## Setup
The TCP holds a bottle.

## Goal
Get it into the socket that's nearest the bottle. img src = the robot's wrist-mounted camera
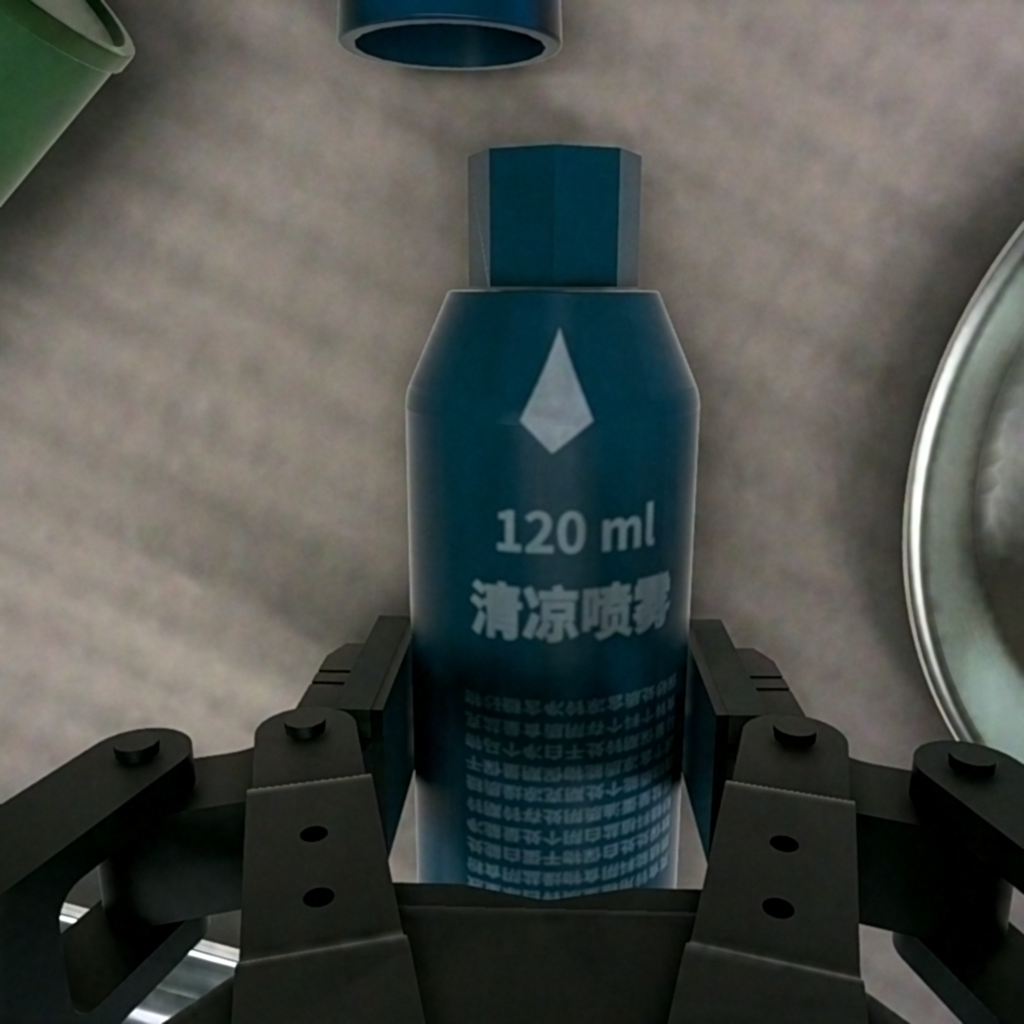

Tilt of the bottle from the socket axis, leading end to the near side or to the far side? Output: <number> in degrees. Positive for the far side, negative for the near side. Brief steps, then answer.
Leading end at (554, 156)
50 mm back along its center line: (550, 512)
If it were straight, that would be at (547, 512)
The difference has a component of 0.7 px to the near side
At about 1.68 px/mm, that's 0.7 / 1.68 = 0.4 mm
Its rear end leans asin(0.4 / 50) = 0° that way
Answer: 0

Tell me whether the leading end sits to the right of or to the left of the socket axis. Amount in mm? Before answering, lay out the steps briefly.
Leading end at (554, 156), socket at (450, 47)
Gap along the axis ≈ 13.1 mm
Pushed straight in, it lands at (556, 51)
Its miss has a component of 106.2 px right
Scale that way ≈ 7.58 px/mm
Offset = 106.2 / 7.58 = 14.0 mm
Answer: 14.0 mm right

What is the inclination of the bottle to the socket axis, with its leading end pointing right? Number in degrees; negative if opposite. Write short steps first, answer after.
Leading end at (554, 156)
50 mm back along its center line: (550, 512)
If it were straight, that would be at (547, 512)
The difference has a component of 2.9 px right
At about 6.71 px/mm, that's 2.9 / 6.71 = 0.4 mm
Its rear end leans asin(0.4 / 50) = 0° that way
Answer: 0

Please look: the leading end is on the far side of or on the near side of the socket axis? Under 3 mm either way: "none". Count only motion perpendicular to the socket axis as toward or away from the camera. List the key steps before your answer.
Leading end at (554, 156), socket at (450, 47)
Gap along the axis ≈ 13.1 mm
Pushed straight in, it lands at (556, 51)
Its miss has a component of 2.4 px to the far side
Scale that way ≈ 1.74 px/mm
Offset = 2.4 / 1.74 = 1.4 mm
Answer: none

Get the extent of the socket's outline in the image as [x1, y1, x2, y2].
[356, 23, 544, 67]

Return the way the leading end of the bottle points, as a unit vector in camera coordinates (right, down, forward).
[0.00, -0.97, -0.24]
